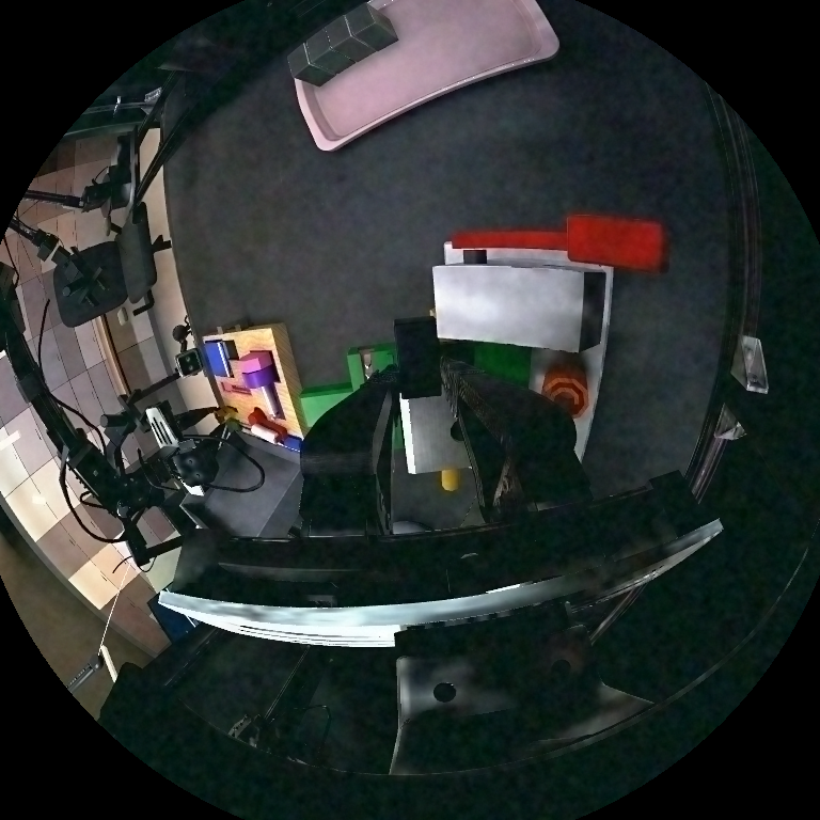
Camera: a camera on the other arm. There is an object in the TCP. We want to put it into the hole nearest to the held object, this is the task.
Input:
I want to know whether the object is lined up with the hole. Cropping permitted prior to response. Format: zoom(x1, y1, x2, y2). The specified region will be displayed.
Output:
zoom(170, 360, 280, 470)
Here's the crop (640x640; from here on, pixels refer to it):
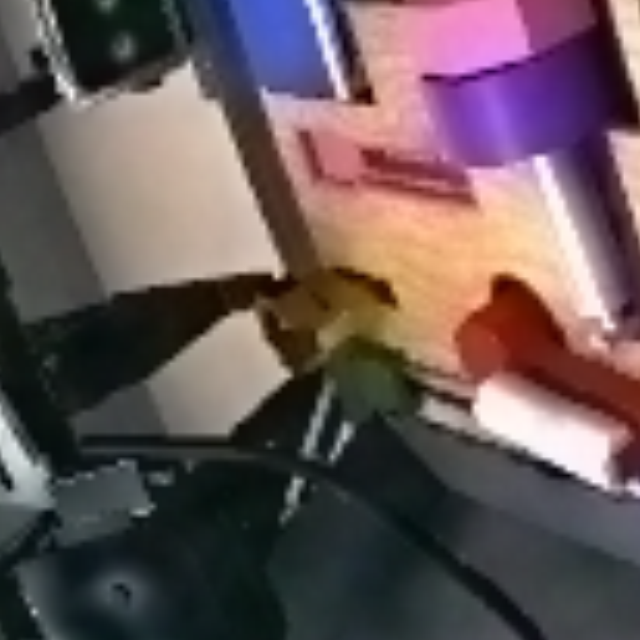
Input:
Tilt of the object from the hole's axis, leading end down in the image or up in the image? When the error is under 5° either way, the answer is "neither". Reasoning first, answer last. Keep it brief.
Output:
Leading end at [351, 290]
20 mm back along its center line: [298, 321]
If it were straight, that would be at [299, 323]
The difference has a component of 1.8 px up in the image
At about 3.39 px/mm, that's 1.8 / 3.39 = 0.5 mm
Its back end leans asin(0.5 / 20) = 1° that way, so its leading end points down in the image
So: neither
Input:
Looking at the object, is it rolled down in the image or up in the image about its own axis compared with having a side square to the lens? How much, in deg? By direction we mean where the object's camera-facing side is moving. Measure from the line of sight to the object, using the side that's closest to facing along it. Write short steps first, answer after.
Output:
Across its leading end, its midline runs from [348, 280] to [355, 300]
Square to the camera, that would run from [346, 280] to [357, 301]
So it's rolled about 28° down in the image
So: down, 28°
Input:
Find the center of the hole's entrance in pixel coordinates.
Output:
[364, 287]
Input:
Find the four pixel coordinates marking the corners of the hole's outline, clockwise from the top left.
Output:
[330, 265], [388, 281], [400, 310], [341, 292]
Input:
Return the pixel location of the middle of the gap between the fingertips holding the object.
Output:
[289, 327]
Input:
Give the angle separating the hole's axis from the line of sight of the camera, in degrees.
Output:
68°
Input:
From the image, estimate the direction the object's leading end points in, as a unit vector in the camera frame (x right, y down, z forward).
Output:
[0.51, -0.45, 0.74]
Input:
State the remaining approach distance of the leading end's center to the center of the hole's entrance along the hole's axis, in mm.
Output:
1.8 mm
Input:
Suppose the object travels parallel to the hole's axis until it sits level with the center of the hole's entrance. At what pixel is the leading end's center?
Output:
[356, 288]
